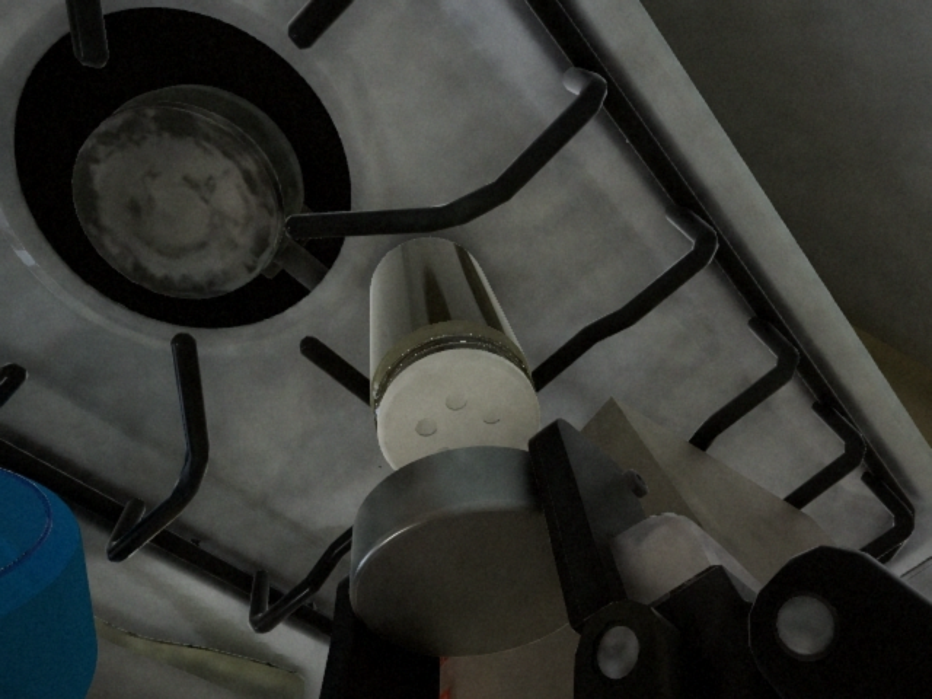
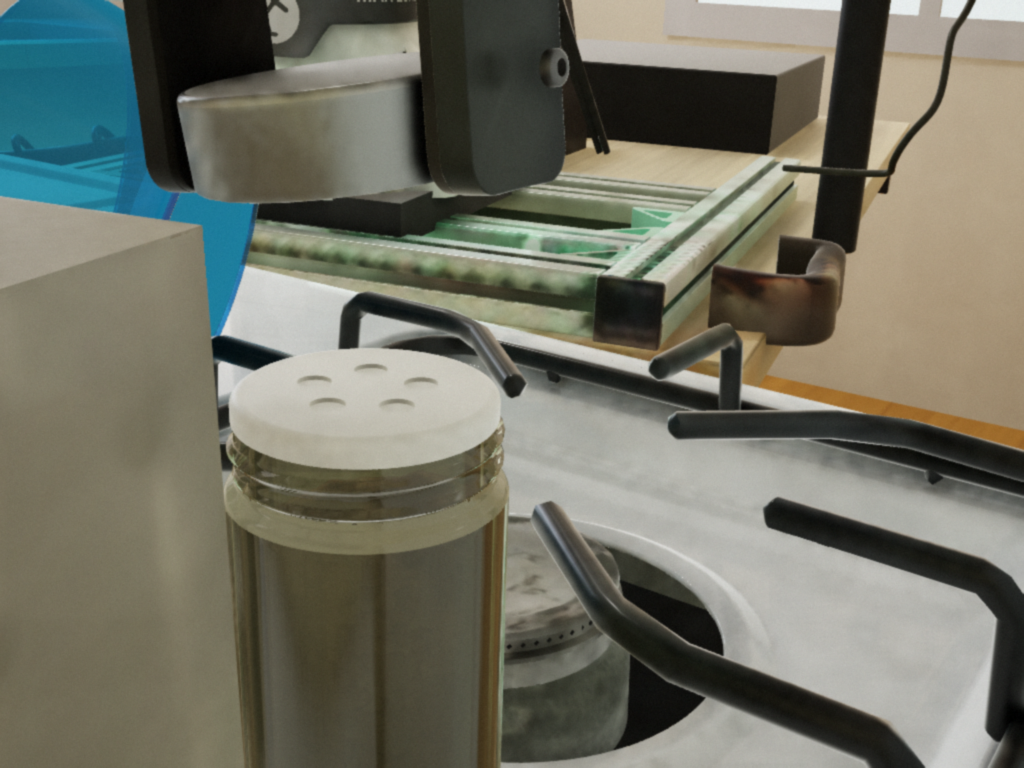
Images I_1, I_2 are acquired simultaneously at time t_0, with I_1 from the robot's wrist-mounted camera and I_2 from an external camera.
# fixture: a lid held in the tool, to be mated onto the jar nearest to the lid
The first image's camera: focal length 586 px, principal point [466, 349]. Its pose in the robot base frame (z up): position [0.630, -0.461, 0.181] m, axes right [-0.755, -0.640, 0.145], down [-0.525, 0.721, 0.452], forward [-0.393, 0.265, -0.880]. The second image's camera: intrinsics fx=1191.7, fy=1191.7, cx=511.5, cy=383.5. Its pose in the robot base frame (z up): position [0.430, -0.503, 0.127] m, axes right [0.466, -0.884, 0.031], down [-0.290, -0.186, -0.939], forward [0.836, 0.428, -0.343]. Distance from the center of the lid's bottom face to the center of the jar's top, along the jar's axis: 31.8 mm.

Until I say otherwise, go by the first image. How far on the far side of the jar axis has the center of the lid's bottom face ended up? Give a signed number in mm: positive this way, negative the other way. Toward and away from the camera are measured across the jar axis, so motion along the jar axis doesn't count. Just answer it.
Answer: 0

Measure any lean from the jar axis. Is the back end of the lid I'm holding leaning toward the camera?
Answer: No.

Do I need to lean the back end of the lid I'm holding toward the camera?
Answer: Yes.

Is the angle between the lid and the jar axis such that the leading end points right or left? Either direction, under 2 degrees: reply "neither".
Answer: right

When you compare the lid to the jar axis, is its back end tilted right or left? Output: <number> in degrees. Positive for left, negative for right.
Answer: +3

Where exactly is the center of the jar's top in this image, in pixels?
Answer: [460, 429]

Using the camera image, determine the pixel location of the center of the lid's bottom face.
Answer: [471, 529]

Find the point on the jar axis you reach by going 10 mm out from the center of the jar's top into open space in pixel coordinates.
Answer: [467, 455]

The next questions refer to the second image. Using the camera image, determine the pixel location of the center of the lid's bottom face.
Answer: [358, 167]

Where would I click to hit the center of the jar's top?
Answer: [366, 387]

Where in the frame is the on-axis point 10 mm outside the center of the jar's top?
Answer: [365, 322]

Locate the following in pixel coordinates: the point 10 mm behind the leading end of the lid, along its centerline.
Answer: [346, 94]

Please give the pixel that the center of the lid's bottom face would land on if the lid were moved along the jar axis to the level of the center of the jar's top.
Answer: [360, 382]

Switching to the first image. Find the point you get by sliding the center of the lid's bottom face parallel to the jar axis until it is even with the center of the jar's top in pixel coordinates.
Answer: [451, 432]
